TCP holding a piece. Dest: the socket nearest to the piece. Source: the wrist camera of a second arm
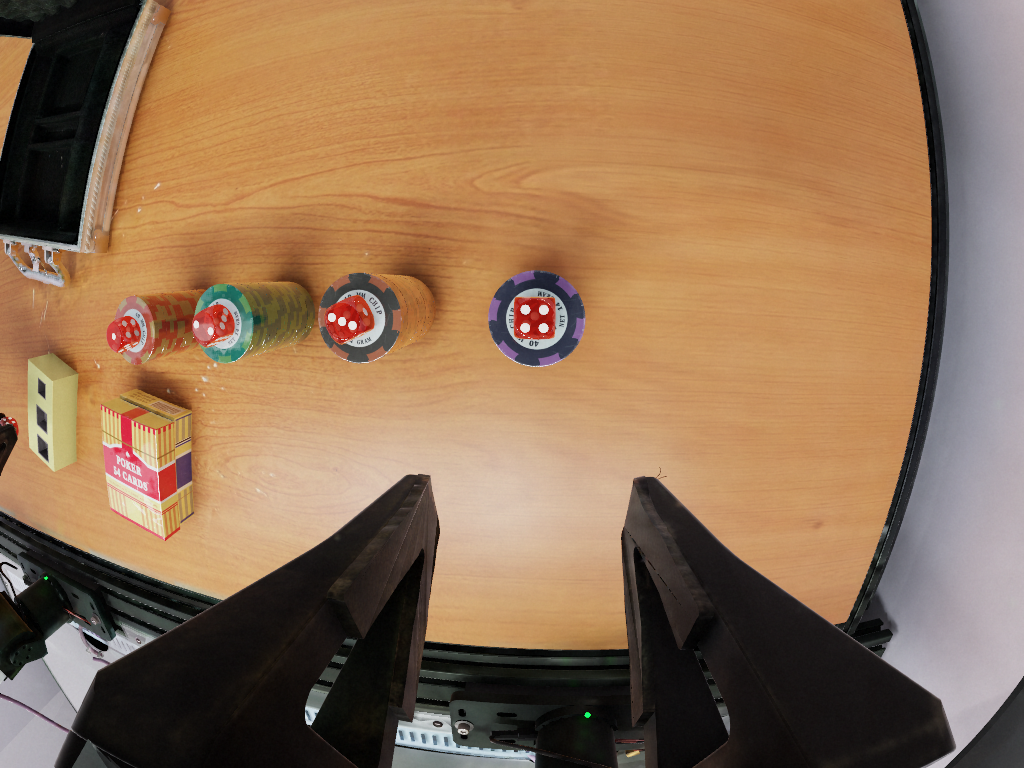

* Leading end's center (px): (15, 427)
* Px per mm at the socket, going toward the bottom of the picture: 1.1
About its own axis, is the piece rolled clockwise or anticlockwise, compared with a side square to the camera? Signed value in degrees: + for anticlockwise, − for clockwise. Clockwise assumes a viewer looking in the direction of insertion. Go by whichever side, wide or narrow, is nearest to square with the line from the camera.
-33.5
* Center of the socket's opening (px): (41, 419)
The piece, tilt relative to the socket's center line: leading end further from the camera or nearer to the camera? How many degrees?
Further, 3.1 deg
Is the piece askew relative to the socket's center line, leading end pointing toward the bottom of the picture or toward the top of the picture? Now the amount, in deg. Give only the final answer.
Down, 5.9 deg
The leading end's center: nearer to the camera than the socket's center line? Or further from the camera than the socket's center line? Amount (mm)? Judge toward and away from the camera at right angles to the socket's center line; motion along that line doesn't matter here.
Hard to tell from this view: somewhere between 3 mm nearer and 7 mm further. I'd look again from closer, or from another side.
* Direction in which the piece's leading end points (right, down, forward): [0.02, -0.11, 0.99]
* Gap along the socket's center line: 33 mm
